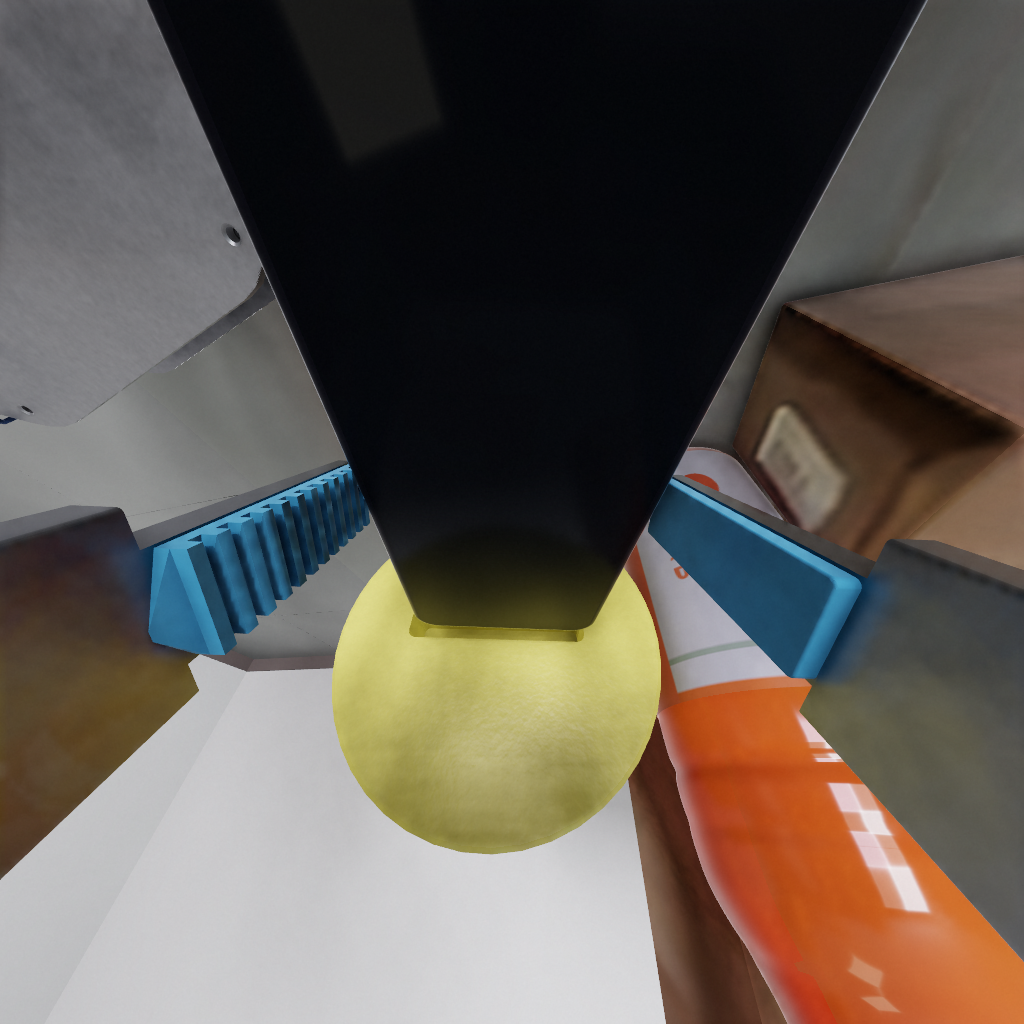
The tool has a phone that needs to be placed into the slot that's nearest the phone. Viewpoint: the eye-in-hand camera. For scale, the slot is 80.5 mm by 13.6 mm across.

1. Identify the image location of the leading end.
(504, 619)
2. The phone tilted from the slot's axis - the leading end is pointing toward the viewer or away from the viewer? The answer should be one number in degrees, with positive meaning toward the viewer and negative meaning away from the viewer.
-1
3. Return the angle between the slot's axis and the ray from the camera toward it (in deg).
24
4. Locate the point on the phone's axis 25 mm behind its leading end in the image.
(505, 591)
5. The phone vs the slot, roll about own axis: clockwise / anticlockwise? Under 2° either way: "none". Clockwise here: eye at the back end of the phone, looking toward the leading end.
none
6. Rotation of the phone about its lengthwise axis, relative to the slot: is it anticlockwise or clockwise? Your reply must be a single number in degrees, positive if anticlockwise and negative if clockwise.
1
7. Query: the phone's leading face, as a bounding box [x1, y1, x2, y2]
[429, 606, 578, 631]
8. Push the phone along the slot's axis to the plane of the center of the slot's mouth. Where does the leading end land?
(505, 623)
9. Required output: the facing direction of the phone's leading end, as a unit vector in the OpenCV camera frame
[-0.03, 0.68, 0.73]
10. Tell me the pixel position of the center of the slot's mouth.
(495, 624)
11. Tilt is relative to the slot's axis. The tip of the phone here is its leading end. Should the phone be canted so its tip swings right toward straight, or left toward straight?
Right
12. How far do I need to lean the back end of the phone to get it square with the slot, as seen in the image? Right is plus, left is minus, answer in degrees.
-4°
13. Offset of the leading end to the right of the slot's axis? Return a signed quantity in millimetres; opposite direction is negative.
4.5
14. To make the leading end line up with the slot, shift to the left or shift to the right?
Left
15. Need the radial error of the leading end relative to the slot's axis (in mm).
4.6
